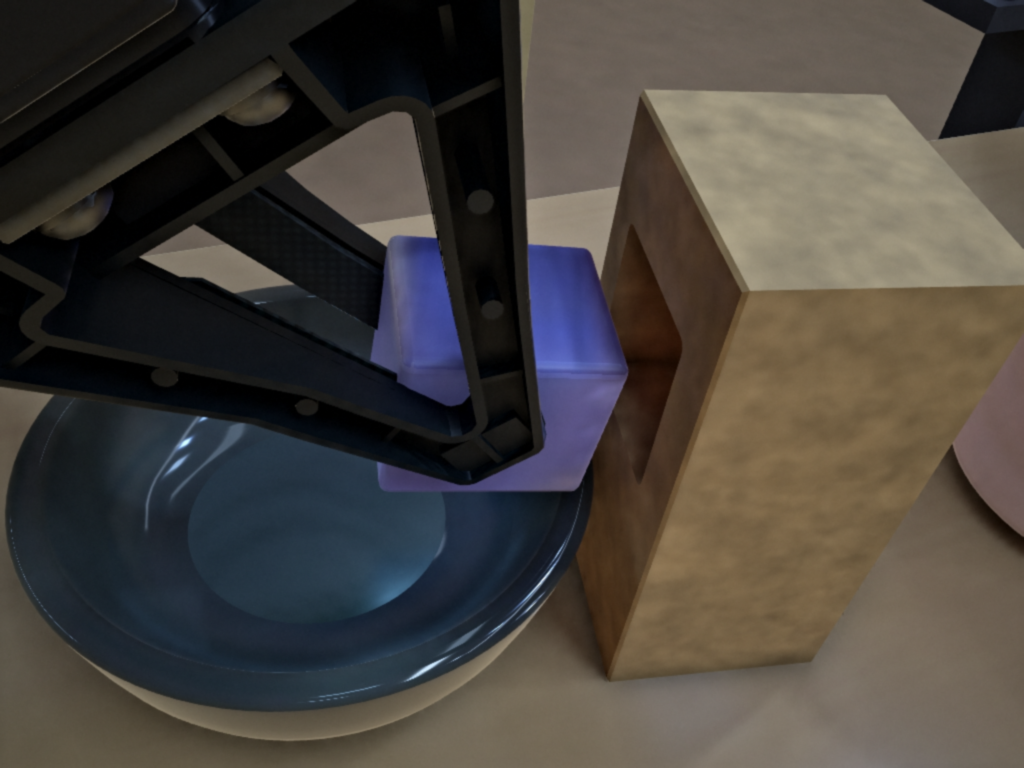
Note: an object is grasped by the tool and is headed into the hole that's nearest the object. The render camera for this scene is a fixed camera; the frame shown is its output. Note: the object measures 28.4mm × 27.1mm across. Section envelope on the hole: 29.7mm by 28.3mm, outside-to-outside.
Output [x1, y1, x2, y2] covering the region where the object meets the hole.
[280, 40, 810, 570]
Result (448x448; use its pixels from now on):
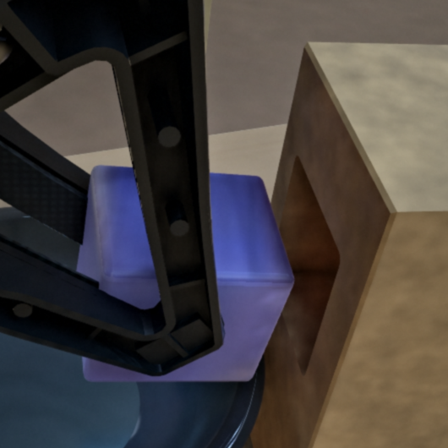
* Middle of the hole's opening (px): (300, 266)
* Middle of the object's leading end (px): (258, 279)
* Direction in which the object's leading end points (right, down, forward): [0.97, 0.03, 0.26]
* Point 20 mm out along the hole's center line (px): (190, 269)
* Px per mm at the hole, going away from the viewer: 1.8
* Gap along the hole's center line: 6.4 mm
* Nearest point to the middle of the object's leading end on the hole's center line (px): (265, 267)
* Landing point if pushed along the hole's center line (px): (291, 278)
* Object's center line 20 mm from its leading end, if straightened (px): (150, 283)

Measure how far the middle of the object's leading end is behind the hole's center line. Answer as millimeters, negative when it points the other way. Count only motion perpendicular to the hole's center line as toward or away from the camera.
+5.3

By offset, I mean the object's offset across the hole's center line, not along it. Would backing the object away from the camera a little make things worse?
Yes

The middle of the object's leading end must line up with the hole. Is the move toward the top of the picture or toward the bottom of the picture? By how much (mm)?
2.2 mm up

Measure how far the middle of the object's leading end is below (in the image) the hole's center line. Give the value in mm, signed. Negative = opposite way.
+2.2

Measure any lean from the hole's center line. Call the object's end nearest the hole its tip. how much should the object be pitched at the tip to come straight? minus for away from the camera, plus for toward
+4°

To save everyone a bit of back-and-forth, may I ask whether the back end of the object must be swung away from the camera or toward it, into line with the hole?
Away

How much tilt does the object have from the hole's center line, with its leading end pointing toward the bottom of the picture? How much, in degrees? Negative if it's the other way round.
+4

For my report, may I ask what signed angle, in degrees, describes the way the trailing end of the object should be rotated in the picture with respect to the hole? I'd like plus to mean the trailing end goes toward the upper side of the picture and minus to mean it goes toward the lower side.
-4°

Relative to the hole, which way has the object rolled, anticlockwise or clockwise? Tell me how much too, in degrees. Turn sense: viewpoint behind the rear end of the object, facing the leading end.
3 deg clockwise
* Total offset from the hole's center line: 5.7 mm
